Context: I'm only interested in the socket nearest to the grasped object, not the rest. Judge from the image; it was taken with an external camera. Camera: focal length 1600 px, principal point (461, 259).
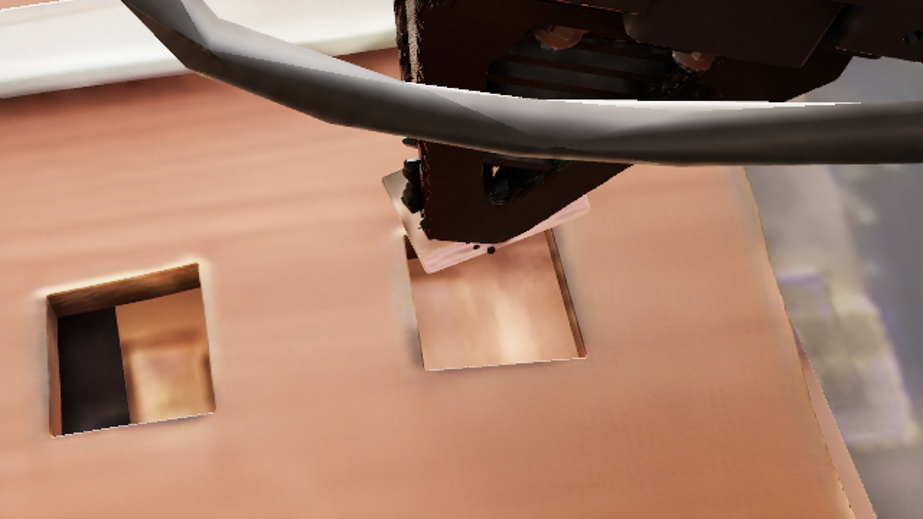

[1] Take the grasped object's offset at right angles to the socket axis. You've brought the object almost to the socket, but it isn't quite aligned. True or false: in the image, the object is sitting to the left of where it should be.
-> False
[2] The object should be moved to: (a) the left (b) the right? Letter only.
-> a
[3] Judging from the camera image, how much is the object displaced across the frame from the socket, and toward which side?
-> 0.7 mm toward the right
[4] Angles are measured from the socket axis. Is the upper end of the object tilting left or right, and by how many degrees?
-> Left, 12 degrees
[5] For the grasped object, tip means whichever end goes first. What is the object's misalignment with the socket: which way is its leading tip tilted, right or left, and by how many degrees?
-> Right, 12 degrees
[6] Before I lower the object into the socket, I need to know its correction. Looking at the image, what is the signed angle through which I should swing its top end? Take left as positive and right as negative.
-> -12°
